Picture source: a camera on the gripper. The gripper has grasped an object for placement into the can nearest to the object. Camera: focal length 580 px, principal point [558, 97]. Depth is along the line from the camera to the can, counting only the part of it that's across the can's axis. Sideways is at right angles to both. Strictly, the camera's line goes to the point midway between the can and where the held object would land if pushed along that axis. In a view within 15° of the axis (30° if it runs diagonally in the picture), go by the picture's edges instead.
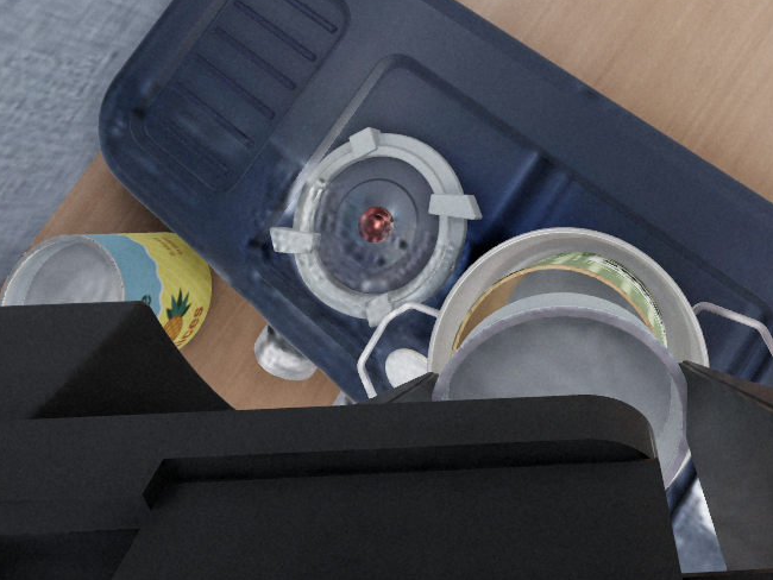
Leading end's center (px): [560, 394]
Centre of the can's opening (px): [555, 379]
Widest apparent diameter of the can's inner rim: 230 px
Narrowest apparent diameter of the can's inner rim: 209 px
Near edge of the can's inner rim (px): [607, 283]
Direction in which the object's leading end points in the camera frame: [-0.03, -0.20, 0.98]
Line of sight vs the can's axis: 18°
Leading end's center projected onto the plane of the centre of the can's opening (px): [568, 379]
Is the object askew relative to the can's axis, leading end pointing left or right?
Left
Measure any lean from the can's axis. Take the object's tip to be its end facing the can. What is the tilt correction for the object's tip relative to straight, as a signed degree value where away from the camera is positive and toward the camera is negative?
+15°
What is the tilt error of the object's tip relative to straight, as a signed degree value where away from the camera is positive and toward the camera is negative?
-15°
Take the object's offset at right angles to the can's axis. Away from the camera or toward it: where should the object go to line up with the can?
Away from it
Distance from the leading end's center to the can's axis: 0.004 m
